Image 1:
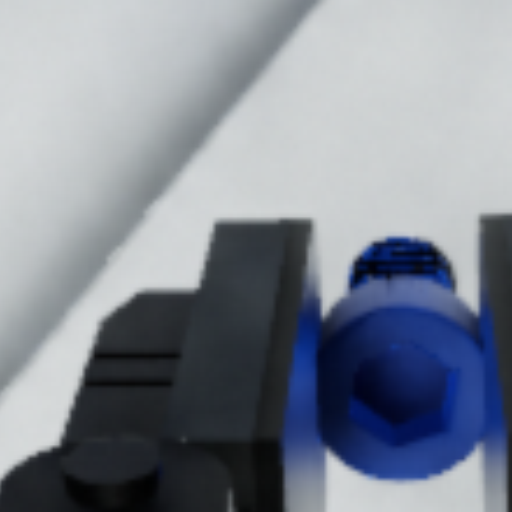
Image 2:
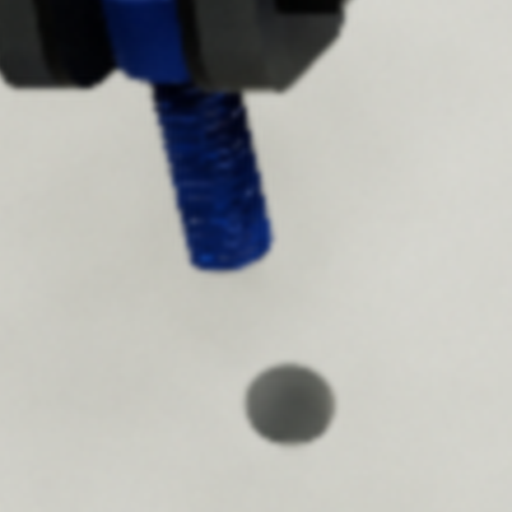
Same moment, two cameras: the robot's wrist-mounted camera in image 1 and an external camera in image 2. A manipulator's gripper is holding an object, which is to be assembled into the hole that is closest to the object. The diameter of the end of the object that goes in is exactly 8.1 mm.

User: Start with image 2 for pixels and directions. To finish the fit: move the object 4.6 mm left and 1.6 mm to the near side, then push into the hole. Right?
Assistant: No. That move goes the wrong way. Tilt the object's back end 7 deg right and 20 deg to the near side, pivoting on its leading end. Move the object 4.6 mm right and 1.6 mm to the near side. Then slide it straight in.
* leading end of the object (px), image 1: (398, 284)
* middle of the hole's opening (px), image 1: (404, 286)
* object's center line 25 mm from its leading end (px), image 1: (401, 382)
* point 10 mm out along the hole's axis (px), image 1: (377, 286)
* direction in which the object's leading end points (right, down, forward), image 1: [0.00, -0.13, 0.99]
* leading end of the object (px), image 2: (231, 250)
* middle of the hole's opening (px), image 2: (289, 403)
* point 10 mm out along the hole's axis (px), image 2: (286, 343)
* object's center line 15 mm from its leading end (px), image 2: (199, 104)
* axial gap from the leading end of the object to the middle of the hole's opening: 22.2 mm
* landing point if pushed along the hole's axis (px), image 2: (243, 391)
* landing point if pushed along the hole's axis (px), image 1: (458, 284)
